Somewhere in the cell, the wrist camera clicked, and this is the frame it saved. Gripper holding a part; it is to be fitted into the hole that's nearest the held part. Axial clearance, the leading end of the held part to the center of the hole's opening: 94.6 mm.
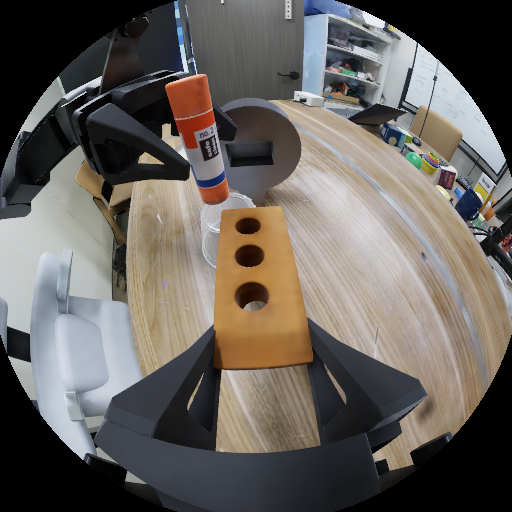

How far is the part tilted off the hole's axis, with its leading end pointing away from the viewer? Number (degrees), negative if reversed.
7

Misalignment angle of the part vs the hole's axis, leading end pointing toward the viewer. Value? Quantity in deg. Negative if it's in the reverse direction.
-7

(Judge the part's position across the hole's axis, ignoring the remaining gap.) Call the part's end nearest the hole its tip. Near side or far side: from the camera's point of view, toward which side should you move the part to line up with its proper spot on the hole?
Near side

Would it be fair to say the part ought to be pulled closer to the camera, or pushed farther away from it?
pulled

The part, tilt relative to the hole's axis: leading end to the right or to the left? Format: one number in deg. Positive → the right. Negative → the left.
-1
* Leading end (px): (253, 220)
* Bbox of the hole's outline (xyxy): [224, 141, 274, 167]
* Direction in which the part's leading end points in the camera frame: [-0.05, -0.80, 0.60]
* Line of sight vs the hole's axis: 29°
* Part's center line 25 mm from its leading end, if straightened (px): (254, 243)
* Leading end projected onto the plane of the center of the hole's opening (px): (250, 163)
